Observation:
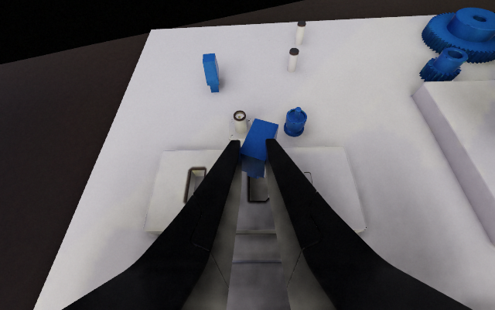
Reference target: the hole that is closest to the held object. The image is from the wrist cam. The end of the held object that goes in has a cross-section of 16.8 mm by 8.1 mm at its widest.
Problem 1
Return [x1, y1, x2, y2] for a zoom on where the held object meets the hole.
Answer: [200, 130, 300, 230]
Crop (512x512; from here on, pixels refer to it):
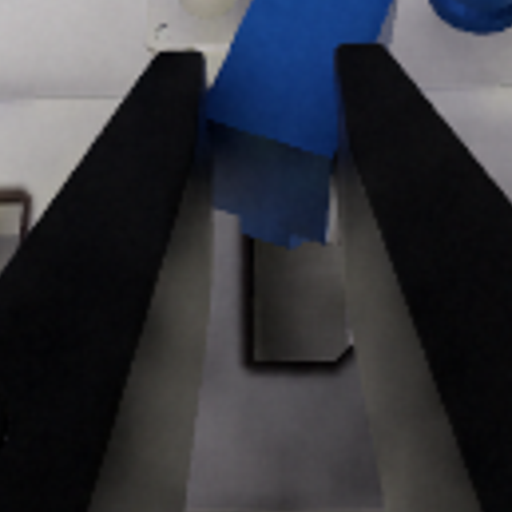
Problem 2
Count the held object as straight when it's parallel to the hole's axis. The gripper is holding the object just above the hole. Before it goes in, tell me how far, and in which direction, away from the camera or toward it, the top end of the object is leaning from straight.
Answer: 2 degrees, away from the camera
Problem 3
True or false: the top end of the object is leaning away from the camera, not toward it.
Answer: True
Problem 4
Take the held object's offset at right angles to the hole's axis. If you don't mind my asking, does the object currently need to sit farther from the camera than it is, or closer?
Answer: closer
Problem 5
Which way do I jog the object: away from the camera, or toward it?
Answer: toward
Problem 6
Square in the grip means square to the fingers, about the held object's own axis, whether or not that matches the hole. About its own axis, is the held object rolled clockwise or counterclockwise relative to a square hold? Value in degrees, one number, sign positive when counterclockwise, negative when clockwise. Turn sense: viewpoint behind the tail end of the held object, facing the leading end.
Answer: -22
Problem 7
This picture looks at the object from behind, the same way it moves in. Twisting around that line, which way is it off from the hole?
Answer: Clockwise.
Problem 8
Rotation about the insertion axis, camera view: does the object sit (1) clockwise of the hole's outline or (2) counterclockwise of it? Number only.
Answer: 1
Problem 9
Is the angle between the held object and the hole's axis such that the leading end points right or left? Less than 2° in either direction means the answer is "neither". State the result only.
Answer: neither
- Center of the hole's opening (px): (302, 273)
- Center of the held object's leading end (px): (300, 179)
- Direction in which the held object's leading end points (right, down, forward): [0.04, 0.51, 0.86]
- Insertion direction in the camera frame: [0.05, 0.49, 0.87]
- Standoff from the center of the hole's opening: 7 mm
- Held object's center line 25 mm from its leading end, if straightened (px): (300, 54)
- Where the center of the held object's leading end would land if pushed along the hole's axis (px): (300, 206)
